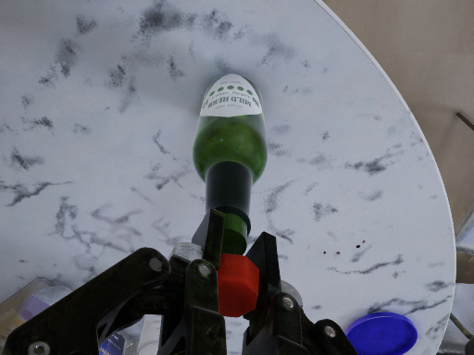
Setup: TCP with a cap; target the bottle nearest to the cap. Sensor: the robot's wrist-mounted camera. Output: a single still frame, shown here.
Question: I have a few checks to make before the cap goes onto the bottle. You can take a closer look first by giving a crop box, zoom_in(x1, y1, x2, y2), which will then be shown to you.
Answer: zoom_in(190, 230, 300, 340)
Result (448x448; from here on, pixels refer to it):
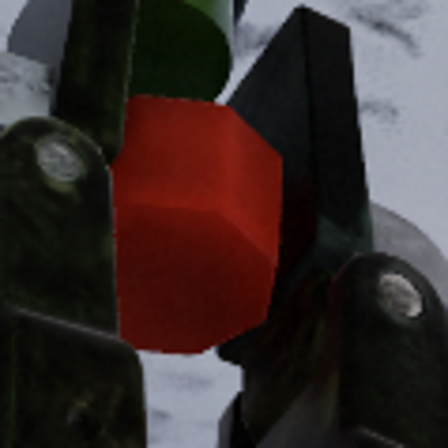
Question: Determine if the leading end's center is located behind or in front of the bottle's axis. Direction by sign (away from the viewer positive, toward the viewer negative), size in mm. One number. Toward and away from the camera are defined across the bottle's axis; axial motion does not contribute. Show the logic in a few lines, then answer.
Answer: Leading end at [169, 177], bottle at [145, 62]
Gap along the axis ≈ 15.9 mm
Pushed straight on, it lands at [172, 75]
Its miss has a component of 12.3 px away from the viewer
Scale that way ≈ 6.55 px/mm
Offset = 12.3 / 6.55 = 1.9 mm
So: 1.9
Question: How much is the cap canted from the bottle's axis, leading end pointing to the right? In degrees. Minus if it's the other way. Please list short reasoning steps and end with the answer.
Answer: Leading end at [169, 177]
10 mm back along its center line: [165, 249]
If it were straight, that would be at [166, 250]
The difference has a component of 1.9 px to the left
At about 9.83 px/mm, that's 1.9 / 9.83 = 0.2 mm
Its back end leans asin(0.2 / 10) = 1° that way, so its leading end points to the right
So: 1
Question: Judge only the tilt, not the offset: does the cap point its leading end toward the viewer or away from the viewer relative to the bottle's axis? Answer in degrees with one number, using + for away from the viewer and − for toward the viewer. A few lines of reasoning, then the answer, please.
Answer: Leading end at [169, 177]
10 mm back along its center line: [165, 249]
If it were straight, that would be at [166, 250]
The difference has a component of 0.3 px toward the viewer
At about 6.79 px/mm, that's 0.3 / 6.79 = 0.0 mm
Its back end leans asin(0.0 / 10) = 0° that way
So: 0
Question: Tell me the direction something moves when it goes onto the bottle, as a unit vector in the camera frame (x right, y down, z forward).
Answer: [0.01, -0.54, 0.84]
